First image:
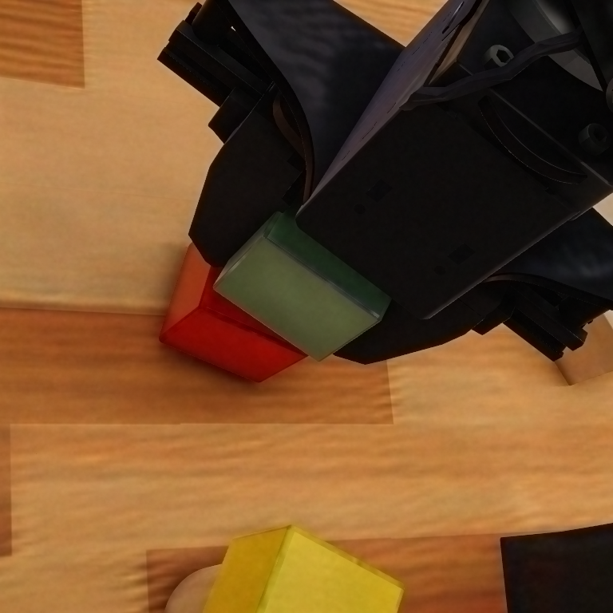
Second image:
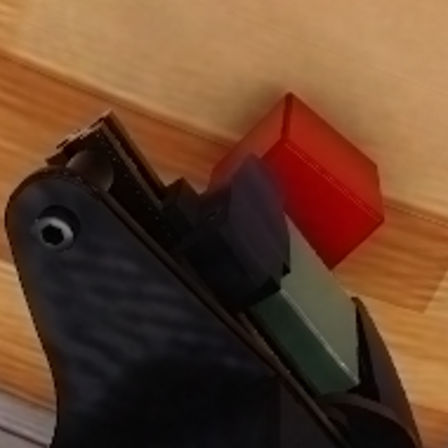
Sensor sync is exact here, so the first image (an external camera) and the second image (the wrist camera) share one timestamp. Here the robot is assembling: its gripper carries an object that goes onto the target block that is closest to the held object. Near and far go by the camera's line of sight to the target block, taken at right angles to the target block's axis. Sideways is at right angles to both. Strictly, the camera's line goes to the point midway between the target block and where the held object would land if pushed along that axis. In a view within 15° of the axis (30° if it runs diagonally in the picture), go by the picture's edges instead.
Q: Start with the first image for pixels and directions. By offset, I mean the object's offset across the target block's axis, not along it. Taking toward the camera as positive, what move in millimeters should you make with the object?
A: -7 mm

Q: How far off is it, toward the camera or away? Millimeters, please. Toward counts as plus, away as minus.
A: +7 mm

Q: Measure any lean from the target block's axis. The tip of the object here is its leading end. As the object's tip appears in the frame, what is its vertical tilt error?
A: Tip tilted down

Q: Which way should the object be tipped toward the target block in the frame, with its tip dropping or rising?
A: rising

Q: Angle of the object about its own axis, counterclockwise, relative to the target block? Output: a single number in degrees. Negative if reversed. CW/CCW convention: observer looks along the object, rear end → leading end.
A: -14

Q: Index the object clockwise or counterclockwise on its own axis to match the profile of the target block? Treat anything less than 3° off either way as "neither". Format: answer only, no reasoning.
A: Counterclockwise

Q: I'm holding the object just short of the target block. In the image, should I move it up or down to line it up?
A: up

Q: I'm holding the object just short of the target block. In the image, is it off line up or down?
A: down

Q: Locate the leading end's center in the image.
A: [293, 277]

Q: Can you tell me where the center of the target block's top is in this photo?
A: [271, 279]

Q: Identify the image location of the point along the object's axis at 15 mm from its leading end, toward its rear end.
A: [322, 251]

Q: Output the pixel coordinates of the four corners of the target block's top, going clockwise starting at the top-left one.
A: [232, 202], [338, 252], [311, 357], [199, 309]

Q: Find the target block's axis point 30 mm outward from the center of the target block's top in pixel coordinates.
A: [330, 237]

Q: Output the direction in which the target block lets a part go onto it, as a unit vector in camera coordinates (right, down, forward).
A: [-0.45, 0.28, 0.85]

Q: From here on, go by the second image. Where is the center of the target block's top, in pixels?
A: [290, 225]

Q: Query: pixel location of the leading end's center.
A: [255, 288]

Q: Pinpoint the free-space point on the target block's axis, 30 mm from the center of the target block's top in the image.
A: [284, 302]

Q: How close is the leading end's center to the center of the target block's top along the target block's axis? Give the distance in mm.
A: 19 mm

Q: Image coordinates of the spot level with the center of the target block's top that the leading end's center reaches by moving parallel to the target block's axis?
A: [262, 240]

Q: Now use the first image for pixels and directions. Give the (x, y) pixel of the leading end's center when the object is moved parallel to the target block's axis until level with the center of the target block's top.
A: [257, 302]

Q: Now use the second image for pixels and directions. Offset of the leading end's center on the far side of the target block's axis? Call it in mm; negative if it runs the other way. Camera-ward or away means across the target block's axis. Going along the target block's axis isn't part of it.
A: 5

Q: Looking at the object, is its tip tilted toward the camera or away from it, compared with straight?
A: away

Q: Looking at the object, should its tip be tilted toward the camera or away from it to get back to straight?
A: toward
